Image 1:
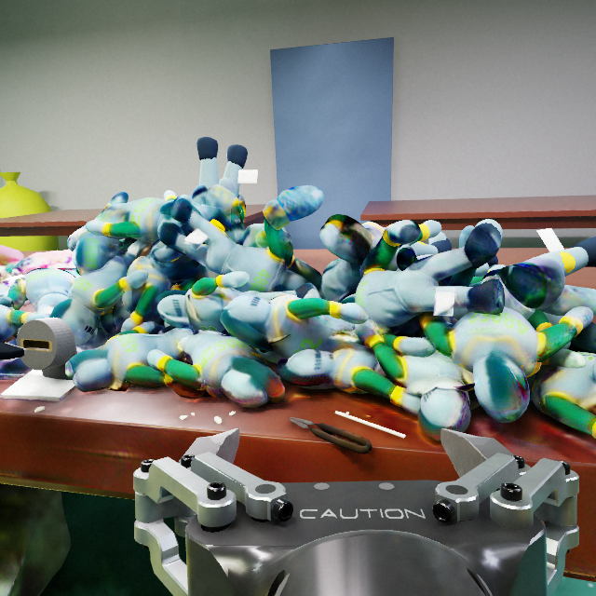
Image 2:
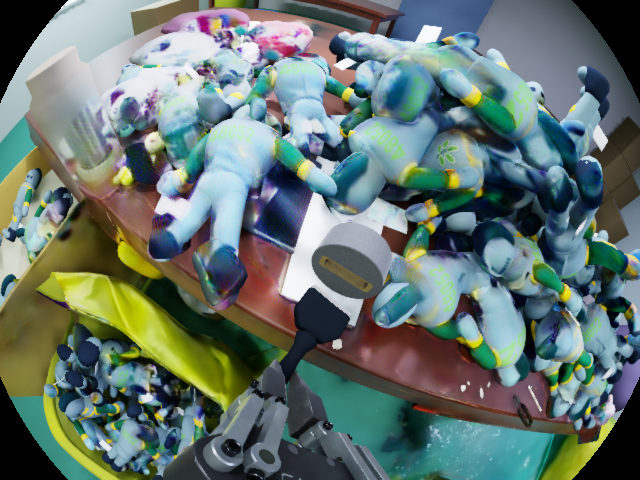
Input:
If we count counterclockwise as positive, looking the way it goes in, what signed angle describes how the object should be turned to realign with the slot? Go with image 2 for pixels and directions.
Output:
8°
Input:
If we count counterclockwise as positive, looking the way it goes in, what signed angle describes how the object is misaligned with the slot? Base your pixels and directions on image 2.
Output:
-8°
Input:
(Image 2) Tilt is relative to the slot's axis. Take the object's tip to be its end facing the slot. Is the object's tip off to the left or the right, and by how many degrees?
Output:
The right, 4°
